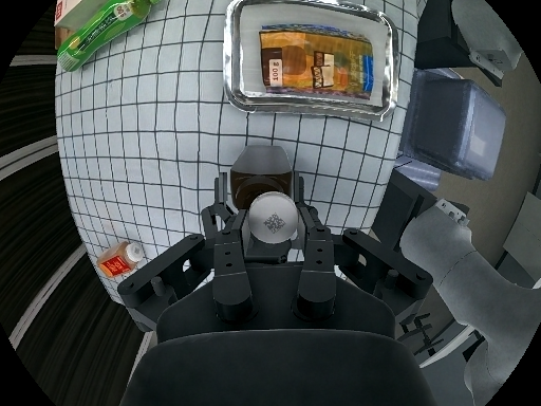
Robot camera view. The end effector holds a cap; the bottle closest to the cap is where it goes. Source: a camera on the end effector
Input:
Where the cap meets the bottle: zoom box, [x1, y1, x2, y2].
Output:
[210, 150, 340, 280]
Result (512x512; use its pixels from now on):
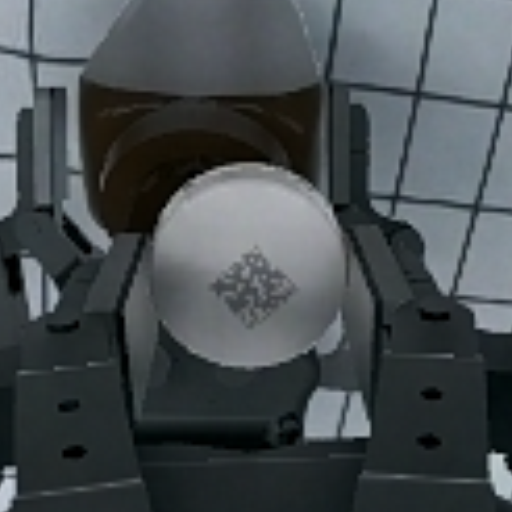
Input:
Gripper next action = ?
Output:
Tilt the cap's tail end 12° farther from the camera, pivoting on its leading end. Shift the cap 10.5 mm left. Then push it straight on.
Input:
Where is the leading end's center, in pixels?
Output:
(248, 257)
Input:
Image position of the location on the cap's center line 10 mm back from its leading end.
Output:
(248, 273)
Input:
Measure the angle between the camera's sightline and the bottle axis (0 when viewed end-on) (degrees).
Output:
29°
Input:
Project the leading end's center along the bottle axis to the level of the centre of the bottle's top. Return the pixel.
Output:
(246, 234)
